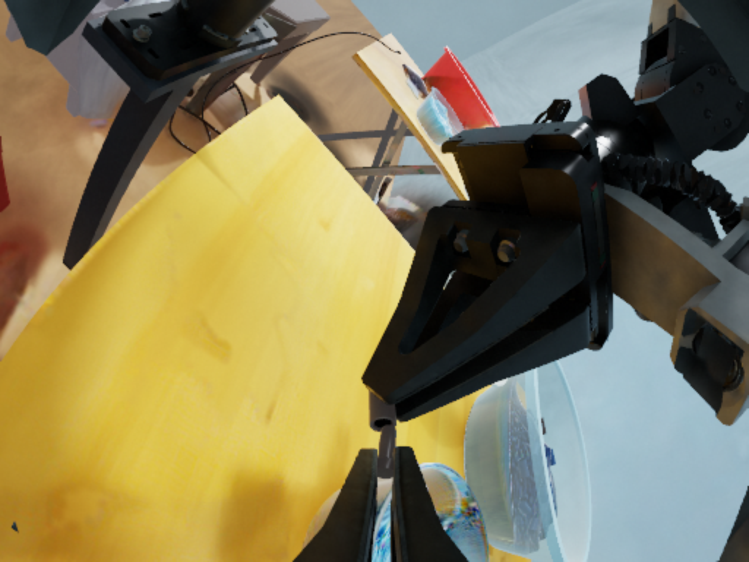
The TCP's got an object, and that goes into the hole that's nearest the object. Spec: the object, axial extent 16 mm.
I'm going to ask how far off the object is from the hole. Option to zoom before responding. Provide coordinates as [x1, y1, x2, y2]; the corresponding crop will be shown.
[300, 360, 450, 510]
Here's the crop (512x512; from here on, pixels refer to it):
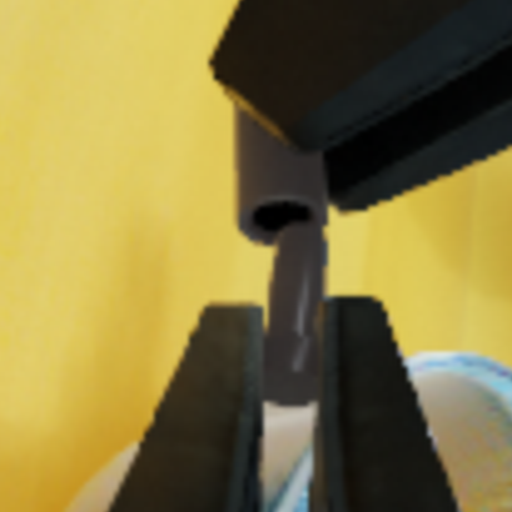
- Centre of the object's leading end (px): (302, 237)
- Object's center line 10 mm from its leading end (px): (293, 329)
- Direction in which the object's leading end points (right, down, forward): [0.10, -0.49, 0.87]
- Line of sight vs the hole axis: 53.8 degrees
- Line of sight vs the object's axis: 53.2 degrees
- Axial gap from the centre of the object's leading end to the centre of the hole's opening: 1.9 mm
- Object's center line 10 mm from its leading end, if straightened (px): (306, 331)
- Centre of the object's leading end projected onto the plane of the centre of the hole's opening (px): (301, 220)

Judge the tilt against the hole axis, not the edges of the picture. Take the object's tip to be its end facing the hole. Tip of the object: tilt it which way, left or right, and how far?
5.9° to the left

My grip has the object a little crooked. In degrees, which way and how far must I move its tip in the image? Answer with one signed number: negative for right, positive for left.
5.9°

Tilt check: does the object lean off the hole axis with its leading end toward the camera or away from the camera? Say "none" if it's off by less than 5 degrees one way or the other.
none

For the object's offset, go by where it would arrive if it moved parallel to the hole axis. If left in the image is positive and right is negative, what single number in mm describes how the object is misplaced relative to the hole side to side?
-1.8 mm
